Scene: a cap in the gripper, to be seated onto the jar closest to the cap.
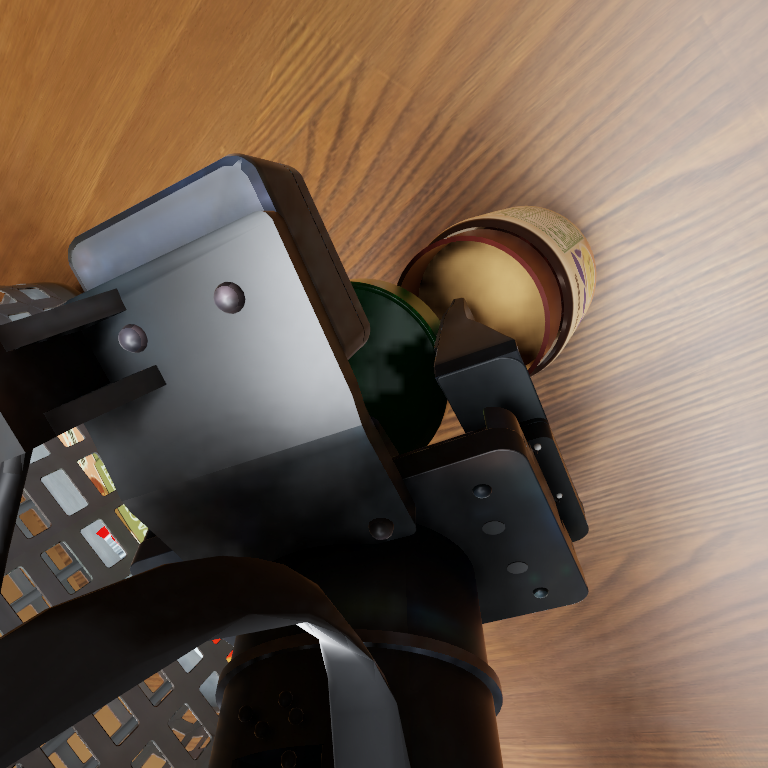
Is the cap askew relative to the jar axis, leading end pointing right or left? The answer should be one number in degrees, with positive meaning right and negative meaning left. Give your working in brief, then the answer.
Leading end at (363, 372)
10 mm back along its center line: (356, 377)
If it were straight, that would be at (348, 382)
The difference has a component of 6.5 px right
At about 2.59 px/mm, that's 6.5 / 2.59 = 2.5 mm
Its rear end leans asin(2.5 / 10) = 14° that way, so its leading end points left
So: -14

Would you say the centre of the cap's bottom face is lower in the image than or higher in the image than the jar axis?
Lower

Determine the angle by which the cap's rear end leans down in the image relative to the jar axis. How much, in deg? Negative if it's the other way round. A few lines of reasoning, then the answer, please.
Leading end at (363, 372)
10 mm back along its center line: (356, 377)
If it were straight, that would be at (348, 382)
The difference has a component of 5.3 px up in the image
At about 2.72 px/mm, that's 5.3 / 2.72 = 1.9 mm
Its rear end leans asin(1.9 / 10) = 11° that way, so its leading end points down in the image
So: -11
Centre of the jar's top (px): (466, 320)
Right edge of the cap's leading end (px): (455, 385)
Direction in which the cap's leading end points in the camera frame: [0.22, -0.20, 0.95]
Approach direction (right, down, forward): [0.47, -0.35, 0.81]
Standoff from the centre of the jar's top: 24.7 mm
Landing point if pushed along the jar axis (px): (395, 351)
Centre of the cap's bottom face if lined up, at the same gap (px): (439, 340)
